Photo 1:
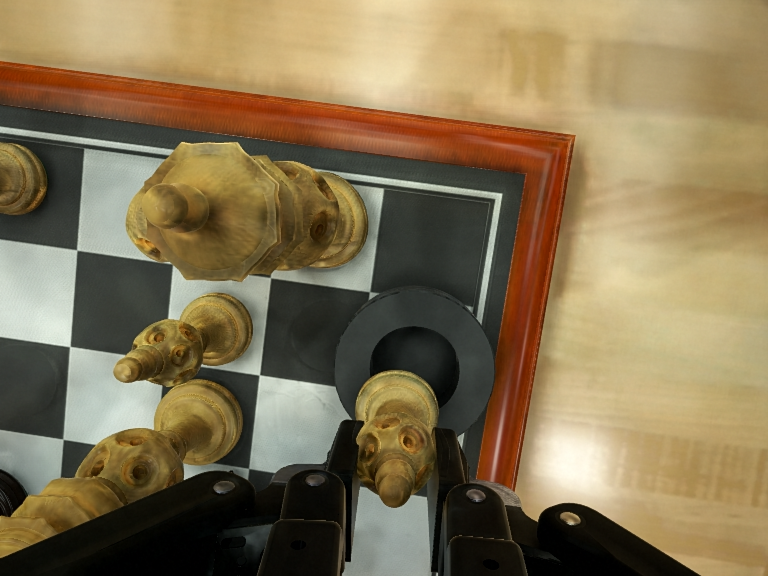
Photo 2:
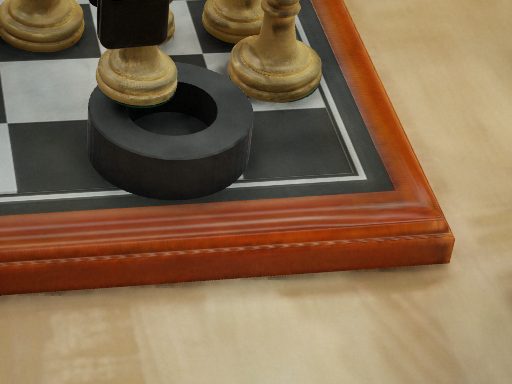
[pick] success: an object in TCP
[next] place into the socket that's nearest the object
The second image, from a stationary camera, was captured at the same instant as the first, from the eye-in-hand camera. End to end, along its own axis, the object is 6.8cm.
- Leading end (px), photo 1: (396, 409)
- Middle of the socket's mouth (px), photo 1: (413, 371)
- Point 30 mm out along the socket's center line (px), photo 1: (414, 396)
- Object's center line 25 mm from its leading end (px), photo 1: (395, 432)
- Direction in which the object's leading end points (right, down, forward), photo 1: [0.03, -0.05, 1.00]
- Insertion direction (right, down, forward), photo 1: [0.05, -0.10, 0.99]
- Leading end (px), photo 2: (136, 83)
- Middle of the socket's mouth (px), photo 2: (171, 107)
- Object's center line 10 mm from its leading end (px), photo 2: (138, 60)
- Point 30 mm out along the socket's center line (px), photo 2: (176, 36)
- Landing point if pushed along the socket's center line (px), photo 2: (135, 102)
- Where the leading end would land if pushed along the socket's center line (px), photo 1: (397, 402)

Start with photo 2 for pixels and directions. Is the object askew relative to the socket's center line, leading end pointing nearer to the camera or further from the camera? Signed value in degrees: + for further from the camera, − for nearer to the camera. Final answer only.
0

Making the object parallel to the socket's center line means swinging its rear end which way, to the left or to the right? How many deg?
3° left

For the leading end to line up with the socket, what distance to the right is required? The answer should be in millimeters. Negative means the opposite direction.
12.9

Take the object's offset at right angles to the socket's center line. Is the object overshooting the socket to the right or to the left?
left

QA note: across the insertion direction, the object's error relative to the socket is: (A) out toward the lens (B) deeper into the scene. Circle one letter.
B

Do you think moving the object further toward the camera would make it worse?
No
